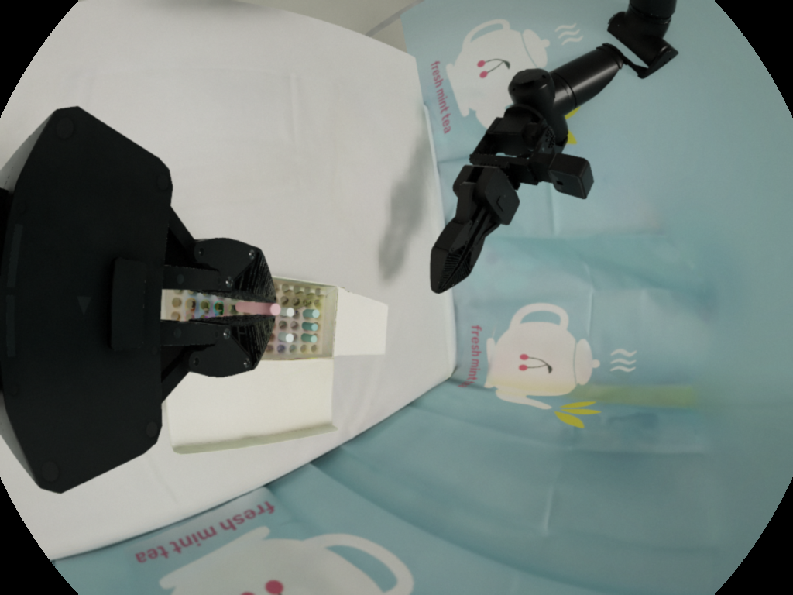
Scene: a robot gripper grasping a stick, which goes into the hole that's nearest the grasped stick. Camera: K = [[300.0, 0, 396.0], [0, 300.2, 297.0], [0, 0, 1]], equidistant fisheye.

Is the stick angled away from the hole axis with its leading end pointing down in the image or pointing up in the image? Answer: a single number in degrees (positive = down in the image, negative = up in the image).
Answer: 0.4

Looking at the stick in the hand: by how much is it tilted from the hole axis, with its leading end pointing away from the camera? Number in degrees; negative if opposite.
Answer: -1.9

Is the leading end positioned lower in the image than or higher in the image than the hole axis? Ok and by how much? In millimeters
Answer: 2 mm higher

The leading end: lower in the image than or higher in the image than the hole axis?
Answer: higher

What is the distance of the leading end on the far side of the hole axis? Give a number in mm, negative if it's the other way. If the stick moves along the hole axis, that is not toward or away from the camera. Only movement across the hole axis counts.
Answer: -3

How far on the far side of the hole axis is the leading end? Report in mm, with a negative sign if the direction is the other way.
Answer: -3
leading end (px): [239, 306]
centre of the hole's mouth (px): [232, 308]
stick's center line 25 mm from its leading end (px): [250, 307]
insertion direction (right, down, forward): [-0.74, 0.00, 0.68]
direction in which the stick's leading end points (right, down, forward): [-0.76, 0.00, 0.65]

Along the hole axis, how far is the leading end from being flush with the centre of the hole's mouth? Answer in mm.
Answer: Unclear at this size: about 4 to 34 mm. A closer look would settle it.
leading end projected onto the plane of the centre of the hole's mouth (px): [230, 305]
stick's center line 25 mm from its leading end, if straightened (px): [249, 307]
